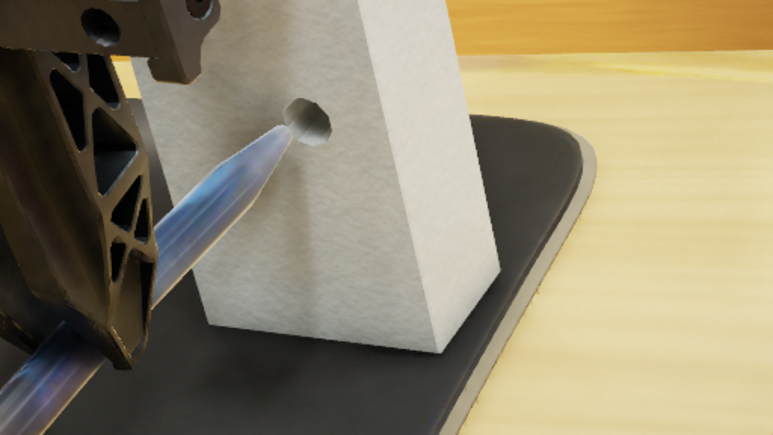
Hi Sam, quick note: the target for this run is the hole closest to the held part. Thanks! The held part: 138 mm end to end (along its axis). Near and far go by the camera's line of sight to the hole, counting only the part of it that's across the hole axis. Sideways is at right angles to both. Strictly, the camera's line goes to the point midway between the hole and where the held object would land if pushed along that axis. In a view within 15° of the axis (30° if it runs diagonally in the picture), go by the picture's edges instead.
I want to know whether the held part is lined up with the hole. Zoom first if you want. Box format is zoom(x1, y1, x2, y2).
zoom(170, 50, 350, 230)
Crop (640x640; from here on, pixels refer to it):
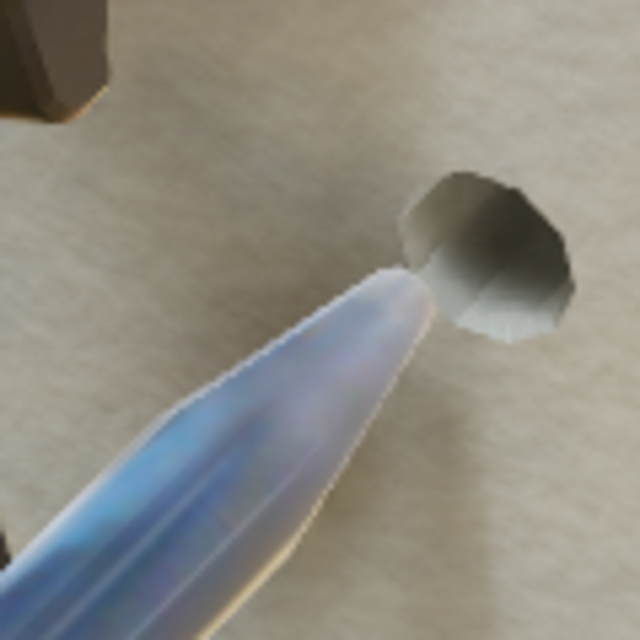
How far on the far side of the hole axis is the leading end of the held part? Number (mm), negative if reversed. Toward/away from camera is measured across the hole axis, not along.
2.4
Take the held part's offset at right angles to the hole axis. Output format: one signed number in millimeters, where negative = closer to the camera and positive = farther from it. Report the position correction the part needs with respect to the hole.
-2.4
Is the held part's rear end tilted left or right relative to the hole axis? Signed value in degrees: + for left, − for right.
0
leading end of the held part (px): (404, 297)
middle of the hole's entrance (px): (486, 257)
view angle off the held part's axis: 44°
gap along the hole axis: 4.3 mm
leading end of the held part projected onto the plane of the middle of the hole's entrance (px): (441, 258)
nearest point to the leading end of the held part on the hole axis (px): (449, 296)
